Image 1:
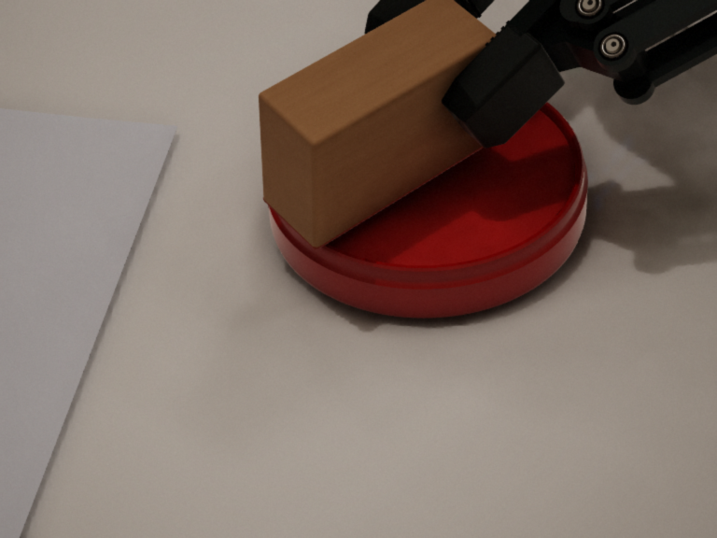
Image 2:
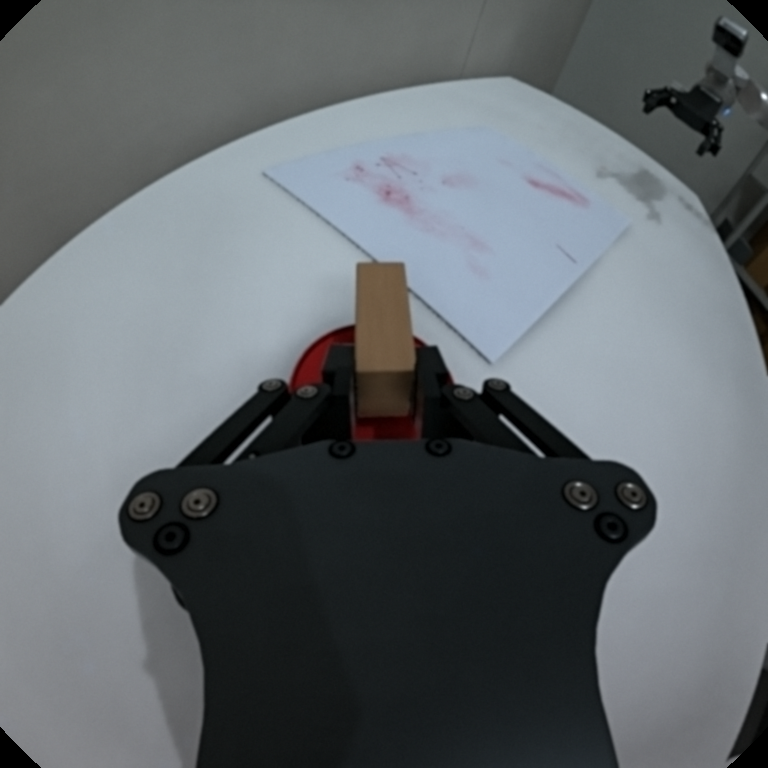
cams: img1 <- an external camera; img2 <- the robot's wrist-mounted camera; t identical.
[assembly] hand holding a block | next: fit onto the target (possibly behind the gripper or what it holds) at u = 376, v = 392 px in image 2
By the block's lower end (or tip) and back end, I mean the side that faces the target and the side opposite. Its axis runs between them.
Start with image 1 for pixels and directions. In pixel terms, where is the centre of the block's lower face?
[377, 172]
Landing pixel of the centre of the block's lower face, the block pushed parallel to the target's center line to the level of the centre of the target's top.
[378, 184]
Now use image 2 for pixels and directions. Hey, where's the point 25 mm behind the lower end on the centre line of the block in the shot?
[382, 318]
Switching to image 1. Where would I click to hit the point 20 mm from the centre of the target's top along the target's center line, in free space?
[423, 83]
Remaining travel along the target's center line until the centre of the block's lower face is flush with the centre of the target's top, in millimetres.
3.1 mm
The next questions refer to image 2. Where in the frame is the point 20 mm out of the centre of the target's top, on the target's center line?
[386, 364]
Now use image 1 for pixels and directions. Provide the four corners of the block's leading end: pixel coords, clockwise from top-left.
[261, 200], [435, 98], [490, 144], [315, 252]
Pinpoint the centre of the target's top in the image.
[425, 162]
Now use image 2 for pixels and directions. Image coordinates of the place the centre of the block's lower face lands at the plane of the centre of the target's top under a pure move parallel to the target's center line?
[379, 366]
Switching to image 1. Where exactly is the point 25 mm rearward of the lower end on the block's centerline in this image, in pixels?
[380, 81]
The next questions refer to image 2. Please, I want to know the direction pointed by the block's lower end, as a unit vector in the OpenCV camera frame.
[-0.03, 0.50, 0.87]
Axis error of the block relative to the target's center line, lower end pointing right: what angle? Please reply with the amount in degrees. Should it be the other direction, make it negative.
8
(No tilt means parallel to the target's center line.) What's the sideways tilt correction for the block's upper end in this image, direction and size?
Right, 8°
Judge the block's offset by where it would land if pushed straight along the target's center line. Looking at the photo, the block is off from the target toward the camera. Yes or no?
No
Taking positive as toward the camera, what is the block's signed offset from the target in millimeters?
-11.2 mm
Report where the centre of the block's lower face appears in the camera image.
[380, 361]
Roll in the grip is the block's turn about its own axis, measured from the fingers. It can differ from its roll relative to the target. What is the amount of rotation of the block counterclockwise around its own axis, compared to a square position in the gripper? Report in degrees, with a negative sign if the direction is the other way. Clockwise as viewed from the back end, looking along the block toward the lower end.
1
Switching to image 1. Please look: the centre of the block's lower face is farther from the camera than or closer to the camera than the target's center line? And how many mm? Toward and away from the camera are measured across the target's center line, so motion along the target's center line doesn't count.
Closer, 5.9 mm
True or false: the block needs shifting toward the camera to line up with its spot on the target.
False
